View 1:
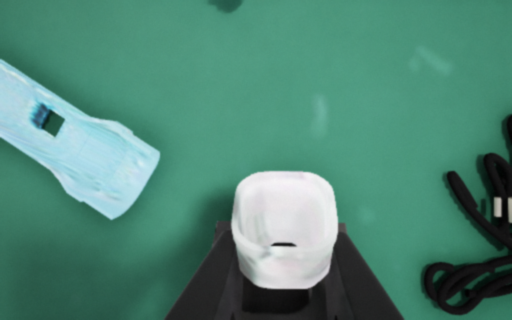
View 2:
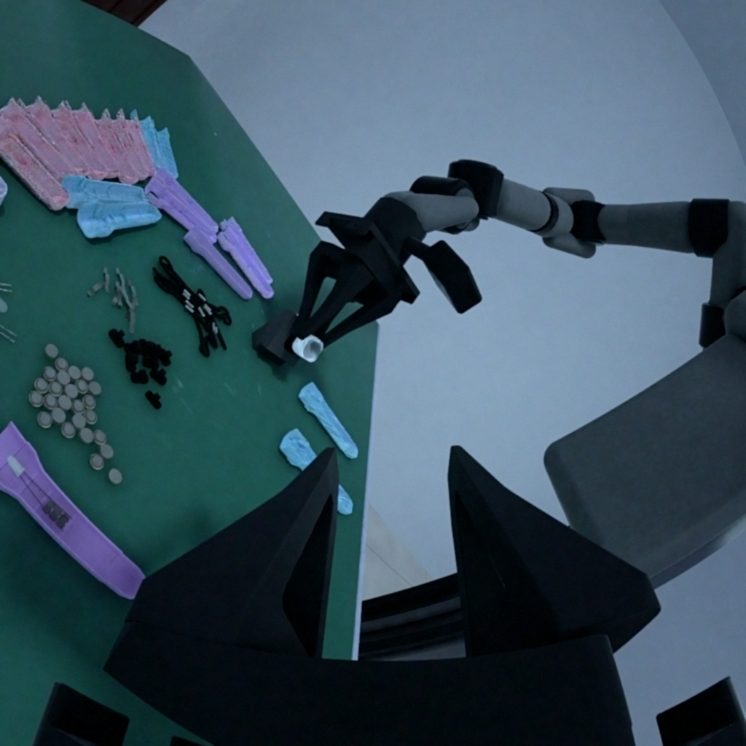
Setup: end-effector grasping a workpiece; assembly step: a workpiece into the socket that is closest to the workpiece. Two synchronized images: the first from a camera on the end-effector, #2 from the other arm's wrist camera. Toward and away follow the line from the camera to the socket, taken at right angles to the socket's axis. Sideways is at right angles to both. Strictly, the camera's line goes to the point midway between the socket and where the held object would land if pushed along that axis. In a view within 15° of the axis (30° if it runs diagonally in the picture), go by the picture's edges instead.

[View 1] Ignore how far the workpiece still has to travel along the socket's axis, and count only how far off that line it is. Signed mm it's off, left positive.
-3 mm

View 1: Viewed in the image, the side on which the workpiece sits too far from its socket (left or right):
Right

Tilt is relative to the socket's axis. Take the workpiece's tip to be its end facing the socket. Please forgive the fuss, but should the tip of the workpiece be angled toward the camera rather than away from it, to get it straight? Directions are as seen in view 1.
Yes

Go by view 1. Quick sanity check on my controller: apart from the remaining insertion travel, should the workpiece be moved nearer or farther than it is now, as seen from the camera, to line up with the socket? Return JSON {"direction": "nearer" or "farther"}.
{"direction": "farther"}

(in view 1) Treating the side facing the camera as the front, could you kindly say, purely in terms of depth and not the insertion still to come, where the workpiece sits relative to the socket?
In front of it
